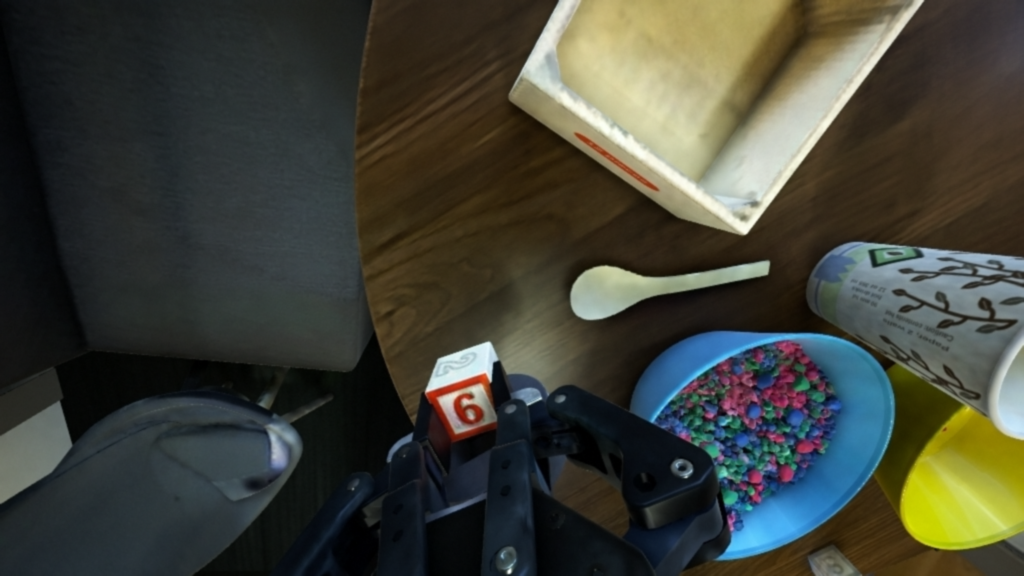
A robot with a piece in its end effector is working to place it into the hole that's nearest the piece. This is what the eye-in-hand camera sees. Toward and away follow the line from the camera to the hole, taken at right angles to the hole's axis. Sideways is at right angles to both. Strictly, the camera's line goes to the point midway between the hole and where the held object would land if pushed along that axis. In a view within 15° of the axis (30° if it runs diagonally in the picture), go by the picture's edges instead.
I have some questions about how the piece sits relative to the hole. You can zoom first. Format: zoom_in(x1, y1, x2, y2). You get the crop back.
zoom_in(420, 330, 610, 520)
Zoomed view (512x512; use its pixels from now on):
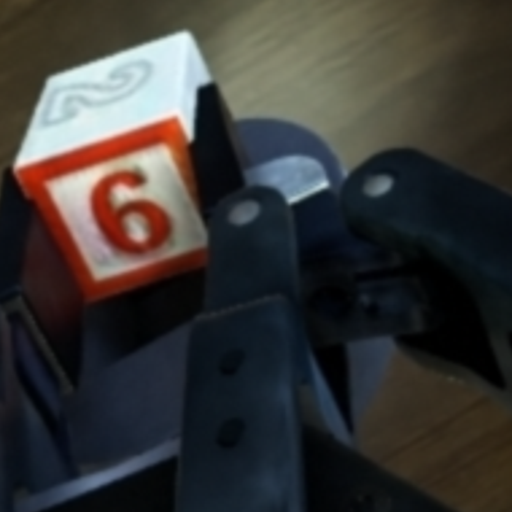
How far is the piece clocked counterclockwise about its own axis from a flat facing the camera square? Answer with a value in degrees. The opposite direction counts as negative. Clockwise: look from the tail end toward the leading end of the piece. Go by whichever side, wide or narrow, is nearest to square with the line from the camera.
-20
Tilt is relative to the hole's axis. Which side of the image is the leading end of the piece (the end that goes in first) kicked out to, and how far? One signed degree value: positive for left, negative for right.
10°
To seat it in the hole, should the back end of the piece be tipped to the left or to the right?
left
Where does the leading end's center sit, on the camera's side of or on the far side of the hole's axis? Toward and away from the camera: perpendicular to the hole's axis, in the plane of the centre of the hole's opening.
far side
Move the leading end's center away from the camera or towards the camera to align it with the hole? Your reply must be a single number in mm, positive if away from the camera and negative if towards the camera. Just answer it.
-2
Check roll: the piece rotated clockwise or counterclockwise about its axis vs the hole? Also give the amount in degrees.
clockwise, 7°
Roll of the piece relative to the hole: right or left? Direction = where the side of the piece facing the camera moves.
left
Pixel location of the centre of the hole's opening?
(163, 262)
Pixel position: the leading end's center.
(169, 224)
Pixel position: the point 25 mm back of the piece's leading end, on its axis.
(117, 113)
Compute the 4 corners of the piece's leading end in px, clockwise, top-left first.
(107, 197), (245, 153), (244, 257), (83, 306)
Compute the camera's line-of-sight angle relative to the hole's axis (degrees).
56°
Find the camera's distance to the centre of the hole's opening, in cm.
19.5 cm
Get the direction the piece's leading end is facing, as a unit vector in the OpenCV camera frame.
[0.35, 0.89, 0.30]
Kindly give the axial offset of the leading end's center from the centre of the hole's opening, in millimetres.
4 mm
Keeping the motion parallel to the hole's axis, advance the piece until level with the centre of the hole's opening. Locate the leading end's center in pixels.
(182, 240)
